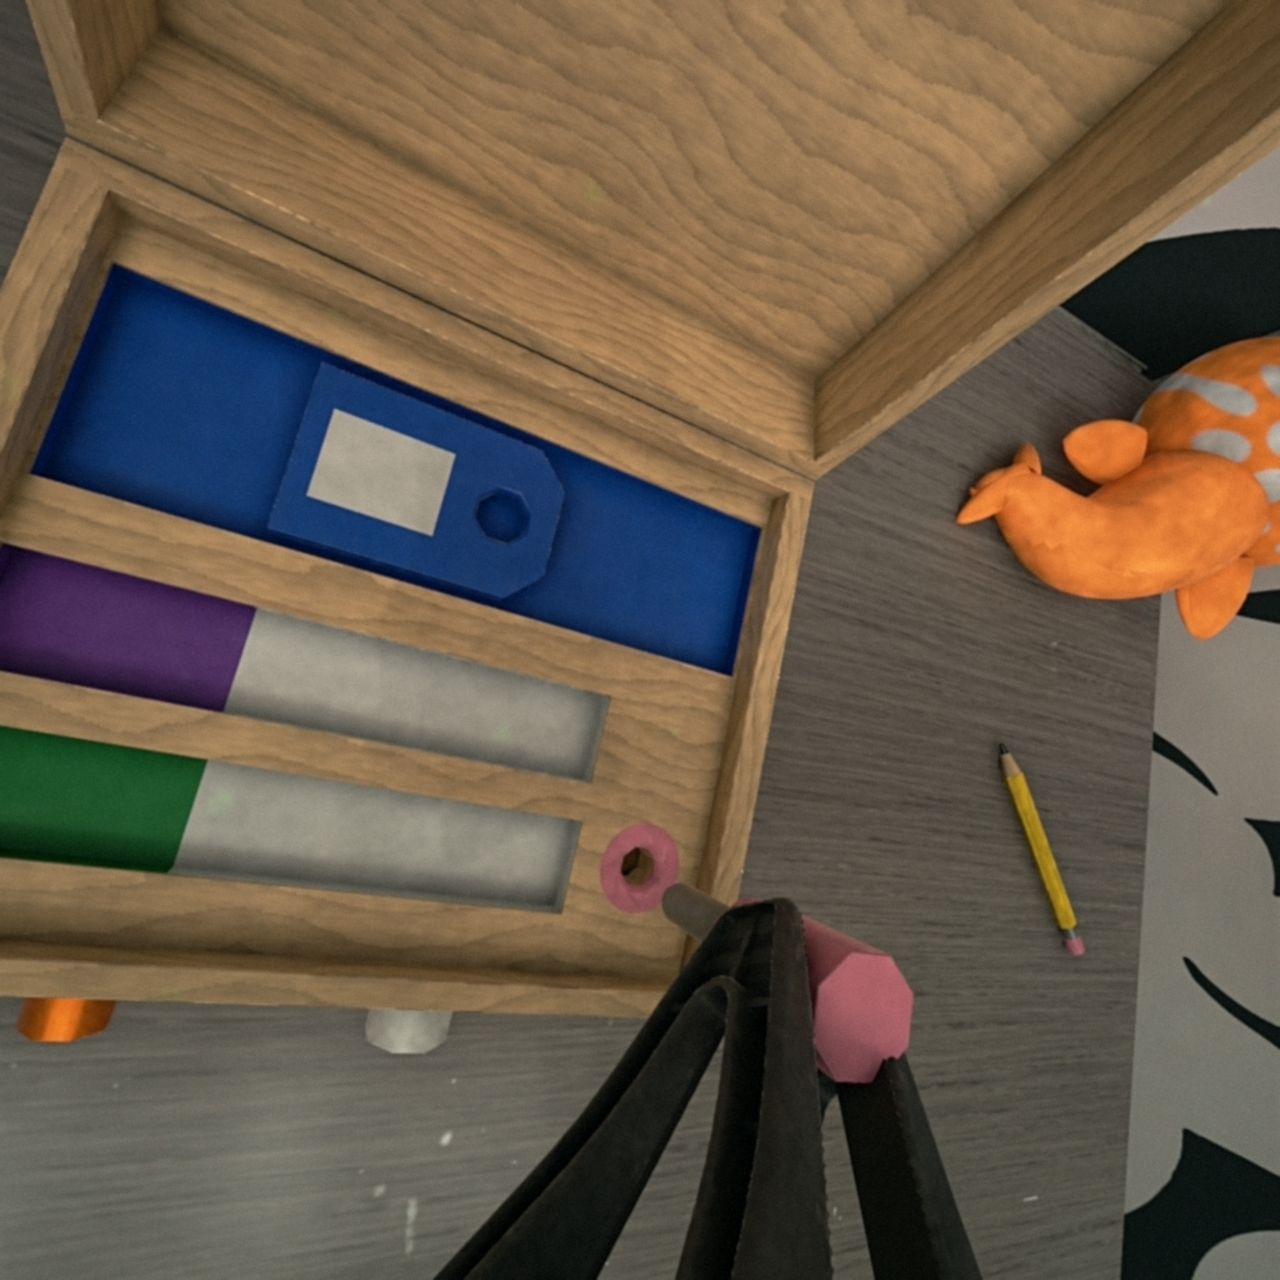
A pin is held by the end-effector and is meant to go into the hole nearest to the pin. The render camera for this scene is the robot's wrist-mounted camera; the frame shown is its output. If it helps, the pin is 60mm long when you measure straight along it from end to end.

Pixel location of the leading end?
(672, 898)
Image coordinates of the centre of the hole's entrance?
(640, 867)
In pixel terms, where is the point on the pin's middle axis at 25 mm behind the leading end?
(729, 933)
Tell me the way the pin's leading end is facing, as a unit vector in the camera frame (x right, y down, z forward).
[-0.35, 0.13, 0.93]
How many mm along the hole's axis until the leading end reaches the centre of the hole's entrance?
26.1 mm
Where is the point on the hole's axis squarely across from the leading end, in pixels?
(691, 900)
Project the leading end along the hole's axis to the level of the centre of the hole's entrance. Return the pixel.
(623, 865)
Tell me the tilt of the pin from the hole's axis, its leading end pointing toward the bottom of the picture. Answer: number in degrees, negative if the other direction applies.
4
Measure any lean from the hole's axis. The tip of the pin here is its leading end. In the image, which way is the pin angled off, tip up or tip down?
Tip down
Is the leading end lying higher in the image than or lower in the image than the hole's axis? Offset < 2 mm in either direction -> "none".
none
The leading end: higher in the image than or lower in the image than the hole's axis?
higher
